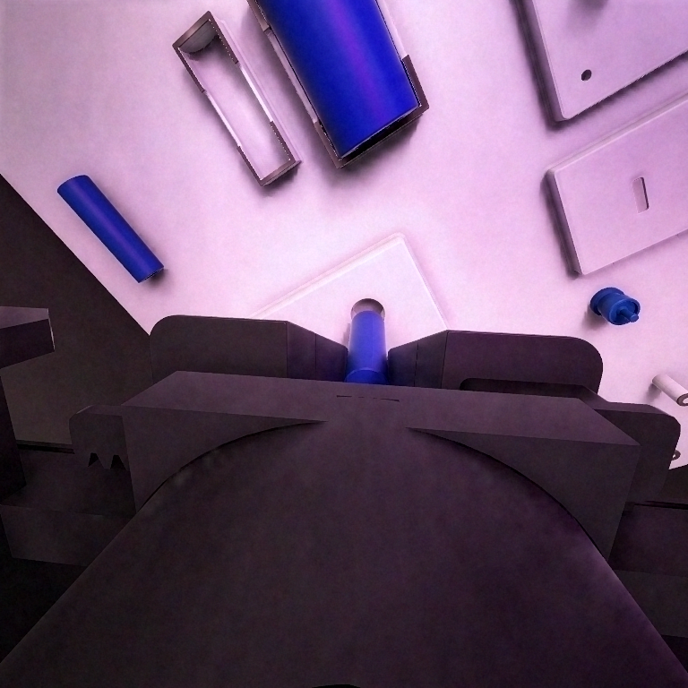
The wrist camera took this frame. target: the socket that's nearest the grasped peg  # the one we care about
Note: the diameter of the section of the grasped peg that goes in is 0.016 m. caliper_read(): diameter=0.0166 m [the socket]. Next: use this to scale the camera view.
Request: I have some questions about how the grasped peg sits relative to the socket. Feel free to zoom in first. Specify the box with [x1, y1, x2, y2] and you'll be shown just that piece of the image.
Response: [290, 270, 420, 400]
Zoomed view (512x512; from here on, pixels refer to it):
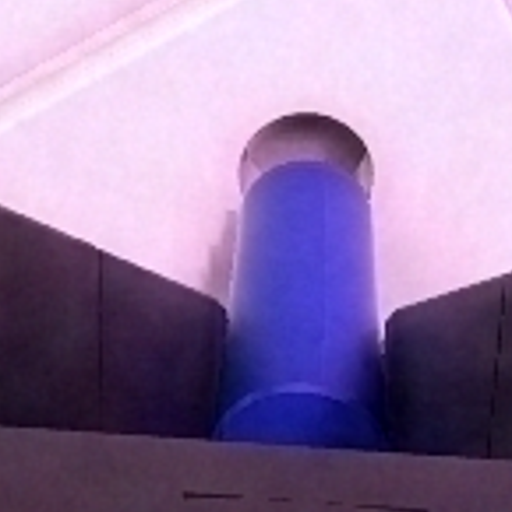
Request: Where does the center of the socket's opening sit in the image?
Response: (305,176)
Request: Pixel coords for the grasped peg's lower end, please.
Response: (305,218)
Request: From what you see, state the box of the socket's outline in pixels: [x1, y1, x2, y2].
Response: [238, 114, 373, 235]
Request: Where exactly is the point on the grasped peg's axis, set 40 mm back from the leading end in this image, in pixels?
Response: (299,403)
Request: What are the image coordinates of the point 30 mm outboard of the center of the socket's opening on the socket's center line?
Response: (302,290)
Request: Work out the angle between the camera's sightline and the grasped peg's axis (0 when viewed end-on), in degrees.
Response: 26°
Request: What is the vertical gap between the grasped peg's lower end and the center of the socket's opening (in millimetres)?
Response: 8.2 mm
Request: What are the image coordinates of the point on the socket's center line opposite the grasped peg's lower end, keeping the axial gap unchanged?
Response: (304,203)
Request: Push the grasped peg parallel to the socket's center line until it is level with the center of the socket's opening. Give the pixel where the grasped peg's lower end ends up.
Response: (306,190)
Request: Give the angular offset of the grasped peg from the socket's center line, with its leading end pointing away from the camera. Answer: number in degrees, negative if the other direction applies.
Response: -1
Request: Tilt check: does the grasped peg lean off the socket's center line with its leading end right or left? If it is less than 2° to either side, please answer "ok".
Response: ok
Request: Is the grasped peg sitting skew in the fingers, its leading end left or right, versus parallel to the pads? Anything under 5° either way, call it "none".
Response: none
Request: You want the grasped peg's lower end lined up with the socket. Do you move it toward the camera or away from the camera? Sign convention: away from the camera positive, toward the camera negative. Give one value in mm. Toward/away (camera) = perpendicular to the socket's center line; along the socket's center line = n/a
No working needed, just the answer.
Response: -1.9
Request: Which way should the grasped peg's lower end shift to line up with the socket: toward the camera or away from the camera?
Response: toward
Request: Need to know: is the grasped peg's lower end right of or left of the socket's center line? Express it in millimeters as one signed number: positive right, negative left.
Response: 0.2
